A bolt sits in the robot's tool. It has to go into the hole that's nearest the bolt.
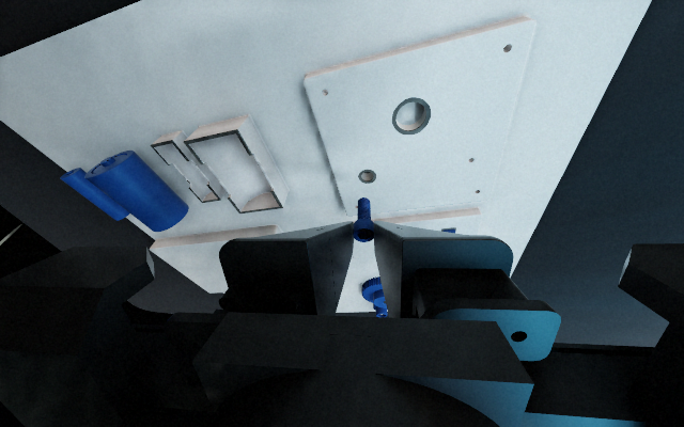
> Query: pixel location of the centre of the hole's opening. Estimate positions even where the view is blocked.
(367, 176)
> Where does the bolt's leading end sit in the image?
(364, 202)
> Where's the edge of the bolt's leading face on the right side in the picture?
(370, 202)
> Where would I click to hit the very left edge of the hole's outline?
(361, 176)
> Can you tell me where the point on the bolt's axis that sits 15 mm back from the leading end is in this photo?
(363, 218)
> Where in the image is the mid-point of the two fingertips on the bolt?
(366, 227)
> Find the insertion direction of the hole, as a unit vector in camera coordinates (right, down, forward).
[0.07, -0.72, 0.69]
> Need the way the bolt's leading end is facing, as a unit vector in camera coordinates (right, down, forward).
[0.07, -0.71, 0.70]
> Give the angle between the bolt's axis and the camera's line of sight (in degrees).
42
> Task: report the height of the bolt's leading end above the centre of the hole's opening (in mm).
25.0
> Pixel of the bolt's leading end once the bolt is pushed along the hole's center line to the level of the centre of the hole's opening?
(364, 178)
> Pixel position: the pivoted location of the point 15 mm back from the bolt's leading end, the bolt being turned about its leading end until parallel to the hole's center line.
(363, 218)
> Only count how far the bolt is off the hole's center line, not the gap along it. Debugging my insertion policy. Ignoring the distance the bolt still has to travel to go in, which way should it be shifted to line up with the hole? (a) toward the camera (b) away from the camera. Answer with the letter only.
a
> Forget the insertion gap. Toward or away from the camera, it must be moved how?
Toward the camera
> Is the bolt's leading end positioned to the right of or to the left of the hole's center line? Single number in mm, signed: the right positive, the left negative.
-2.4
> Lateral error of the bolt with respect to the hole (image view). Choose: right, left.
Left
